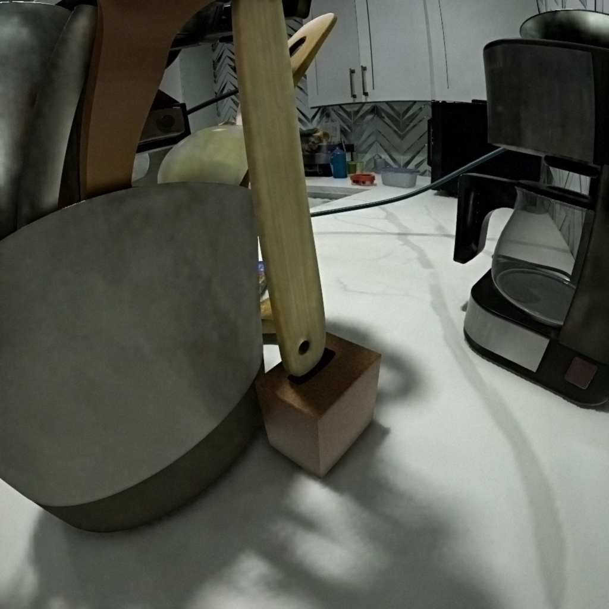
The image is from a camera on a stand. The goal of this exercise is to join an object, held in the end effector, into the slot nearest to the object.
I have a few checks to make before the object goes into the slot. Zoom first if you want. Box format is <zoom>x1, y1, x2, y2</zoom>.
<zoom>130, 160, 440, 470</zoom>
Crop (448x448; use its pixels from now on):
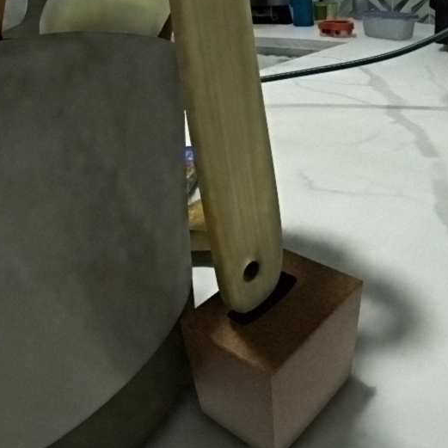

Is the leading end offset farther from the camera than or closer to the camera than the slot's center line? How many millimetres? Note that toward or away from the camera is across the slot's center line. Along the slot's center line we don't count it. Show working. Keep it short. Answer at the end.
Leading end at [256, 300], slot at [265, 297]
Gap along the axis ≈ 0.2 mm
Pushed straight in, it lands at [256, 301]
Its miss has a component of 3.2 px closer to the camera
Scale that way ≈ 1.84 px/mm
Offset = 3.2 / 1.84 = 1.7 mm
=> 1.7 mm closer

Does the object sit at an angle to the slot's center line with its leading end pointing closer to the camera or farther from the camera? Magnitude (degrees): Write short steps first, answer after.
If it were straight, the object would be seen about 48° from end-on
It's seen about 45° from end-on
Its upper end leans 48 - 45 = 3° closer to the camera, so its leading end points farther from the camera
=> 3° farther

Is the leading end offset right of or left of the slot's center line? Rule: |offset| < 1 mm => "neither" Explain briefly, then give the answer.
Leading end at [256, 300], slot at [265, 297]
Gap along the axis ≈ 0.2 mm
Pushed straight in, it lands at [256, 301]
Its miss has a component of 8.9 px left
Scale that way ≈ 2.78 px/mm
Offset = 8.9 / 2.78 = 3.2 mm
=> Left

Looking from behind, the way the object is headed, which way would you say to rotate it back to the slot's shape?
Counterclockwise.

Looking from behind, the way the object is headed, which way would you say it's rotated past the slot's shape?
Clockwise.

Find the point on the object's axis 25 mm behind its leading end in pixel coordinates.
[249, 246]

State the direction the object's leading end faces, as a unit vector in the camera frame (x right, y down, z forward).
[0.09, 0.83, 0.54]

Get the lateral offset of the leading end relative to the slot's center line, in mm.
3.6
